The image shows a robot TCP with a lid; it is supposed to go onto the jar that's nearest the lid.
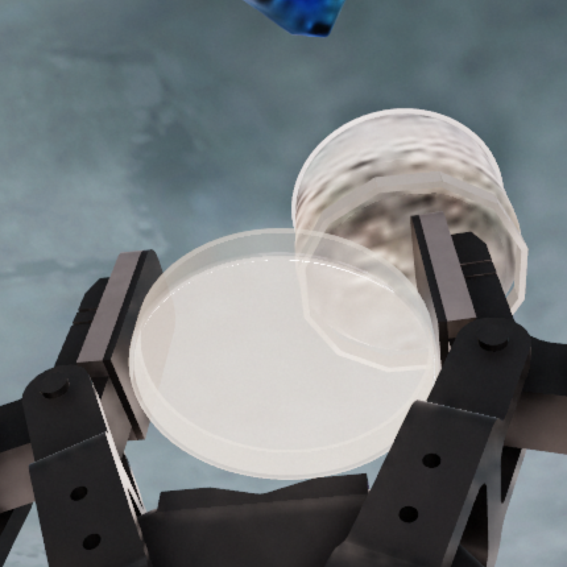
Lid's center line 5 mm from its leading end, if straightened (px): [284, 369]
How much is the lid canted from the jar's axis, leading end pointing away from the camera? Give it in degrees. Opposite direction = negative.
-3
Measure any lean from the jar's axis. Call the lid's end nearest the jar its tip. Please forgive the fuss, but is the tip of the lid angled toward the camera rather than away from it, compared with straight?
Yes
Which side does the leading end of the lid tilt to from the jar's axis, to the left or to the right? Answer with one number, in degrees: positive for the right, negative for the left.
1
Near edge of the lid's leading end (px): [263, 228]
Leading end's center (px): [284, 353]
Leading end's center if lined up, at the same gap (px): [428, 359]
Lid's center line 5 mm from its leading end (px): [283, 370]
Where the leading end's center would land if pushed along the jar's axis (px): [286, 278]
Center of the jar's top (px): [412, 284]
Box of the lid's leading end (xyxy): [135, 228, 434, 452]
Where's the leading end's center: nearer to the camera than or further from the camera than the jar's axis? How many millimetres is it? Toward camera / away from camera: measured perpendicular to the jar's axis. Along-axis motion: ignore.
4.7 mm nearer
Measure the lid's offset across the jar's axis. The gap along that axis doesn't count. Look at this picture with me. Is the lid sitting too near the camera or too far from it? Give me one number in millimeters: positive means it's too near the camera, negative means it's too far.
+4.7 mm
